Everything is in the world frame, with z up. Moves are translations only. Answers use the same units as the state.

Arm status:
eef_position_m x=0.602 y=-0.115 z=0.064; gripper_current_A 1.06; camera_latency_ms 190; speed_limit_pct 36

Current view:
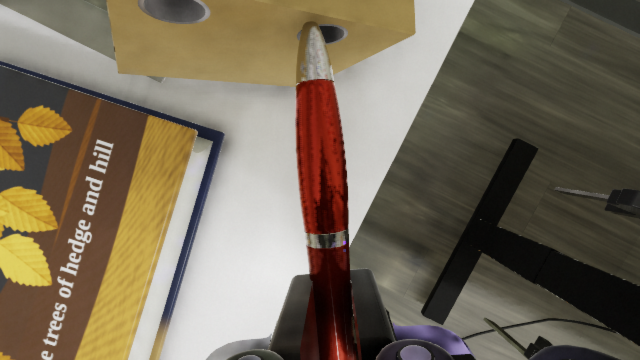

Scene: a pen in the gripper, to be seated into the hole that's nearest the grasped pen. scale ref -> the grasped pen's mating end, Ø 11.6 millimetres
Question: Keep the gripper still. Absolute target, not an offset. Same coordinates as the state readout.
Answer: x=0.602 y=-0.115 z=0.064
